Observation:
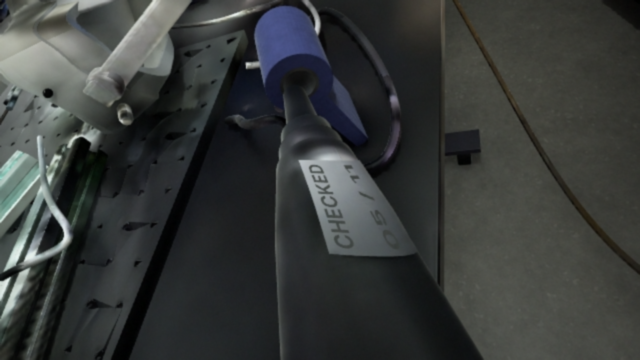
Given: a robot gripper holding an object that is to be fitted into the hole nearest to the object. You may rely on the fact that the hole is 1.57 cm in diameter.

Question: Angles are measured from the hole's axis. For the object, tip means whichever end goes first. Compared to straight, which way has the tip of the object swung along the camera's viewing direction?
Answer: Away from the camera
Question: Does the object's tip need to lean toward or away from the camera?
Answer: It needs to lean toward the camera.
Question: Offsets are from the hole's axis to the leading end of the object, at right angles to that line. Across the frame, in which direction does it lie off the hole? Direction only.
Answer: left
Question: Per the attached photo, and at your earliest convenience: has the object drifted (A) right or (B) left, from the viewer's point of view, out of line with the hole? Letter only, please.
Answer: B
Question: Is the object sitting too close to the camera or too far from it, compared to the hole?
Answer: Too close
